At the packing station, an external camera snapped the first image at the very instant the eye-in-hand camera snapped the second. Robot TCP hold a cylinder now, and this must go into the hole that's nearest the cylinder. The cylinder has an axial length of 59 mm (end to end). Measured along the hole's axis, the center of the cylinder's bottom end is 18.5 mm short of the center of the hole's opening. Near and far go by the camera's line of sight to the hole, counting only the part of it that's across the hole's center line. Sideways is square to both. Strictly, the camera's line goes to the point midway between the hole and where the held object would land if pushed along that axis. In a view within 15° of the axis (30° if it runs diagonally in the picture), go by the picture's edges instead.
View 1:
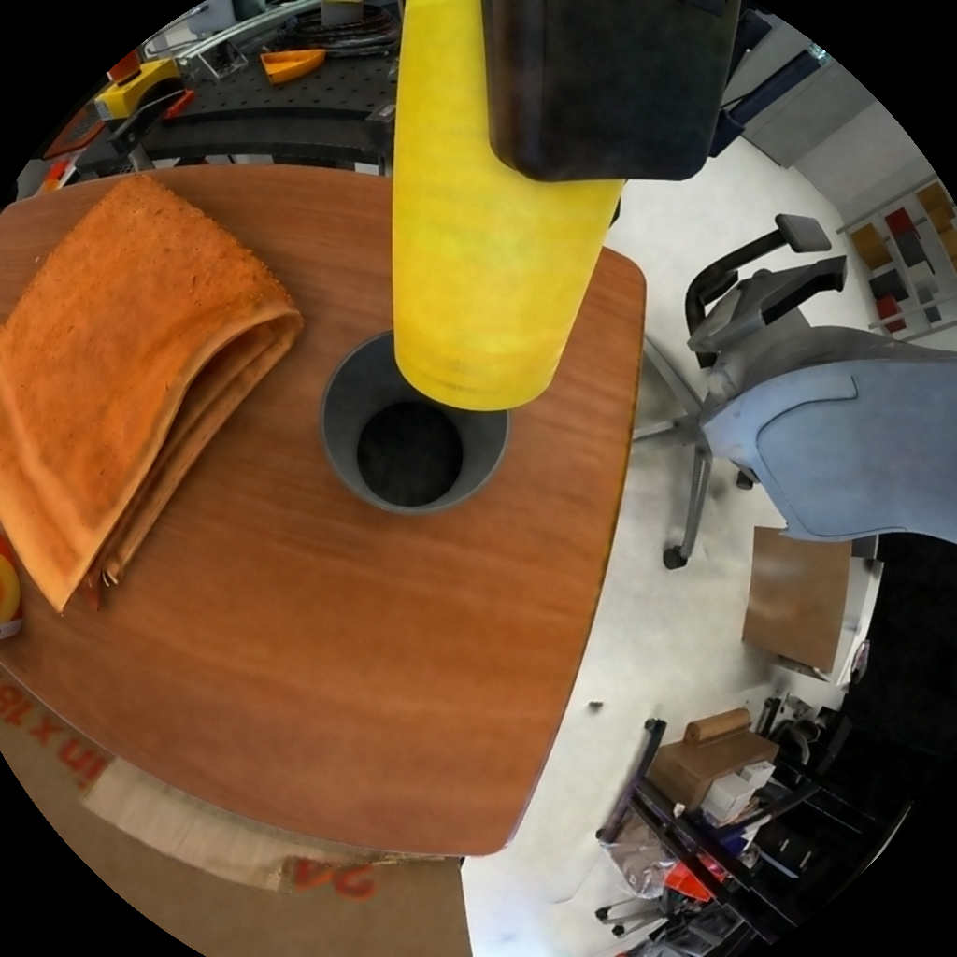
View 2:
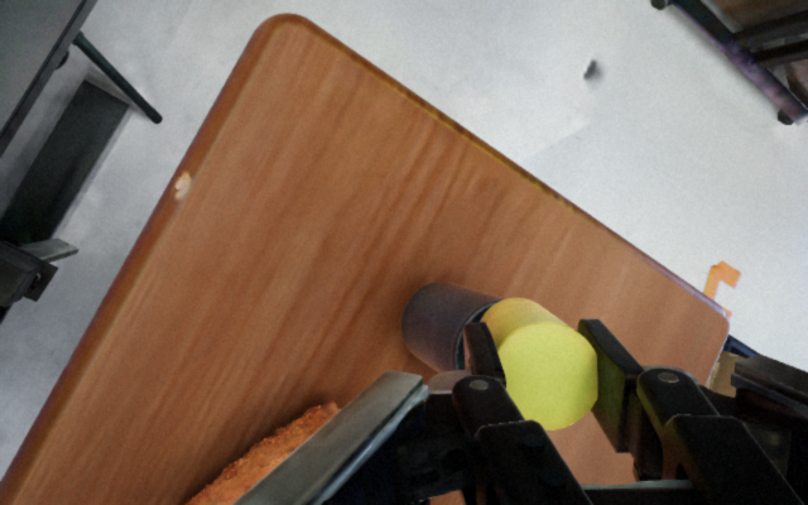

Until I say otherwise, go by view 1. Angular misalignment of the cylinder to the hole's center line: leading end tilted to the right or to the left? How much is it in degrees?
Right, 10°
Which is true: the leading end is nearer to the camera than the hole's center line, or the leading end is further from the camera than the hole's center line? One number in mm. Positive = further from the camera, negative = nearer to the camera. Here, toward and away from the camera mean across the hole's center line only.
10.7
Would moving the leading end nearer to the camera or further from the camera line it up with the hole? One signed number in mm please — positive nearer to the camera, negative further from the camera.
10.7
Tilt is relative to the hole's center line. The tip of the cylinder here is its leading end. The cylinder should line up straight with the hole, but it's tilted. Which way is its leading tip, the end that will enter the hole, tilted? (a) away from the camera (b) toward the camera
b
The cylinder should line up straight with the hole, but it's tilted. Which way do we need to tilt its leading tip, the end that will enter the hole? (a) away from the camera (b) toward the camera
a
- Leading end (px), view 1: (476, 351)
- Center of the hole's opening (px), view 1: (416, 415)
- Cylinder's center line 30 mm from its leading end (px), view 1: (503, 194)
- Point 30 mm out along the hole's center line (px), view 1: (425, 366)
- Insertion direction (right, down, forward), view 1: [-0.20, 0.07, 0.98]
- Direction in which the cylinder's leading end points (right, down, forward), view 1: [-0.13, 0.50, 0.86]
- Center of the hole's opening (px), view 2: (501, 352)
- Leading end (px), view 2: (516, 336)
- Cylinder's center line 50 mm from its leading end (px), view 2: (540, 368)
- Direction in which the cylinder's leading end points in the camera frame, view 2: [0.07, -0.03, 1.00]
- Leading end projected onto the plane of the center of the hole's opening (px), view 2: (491, 325)
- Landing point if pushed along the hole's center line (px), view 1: (460, 382)
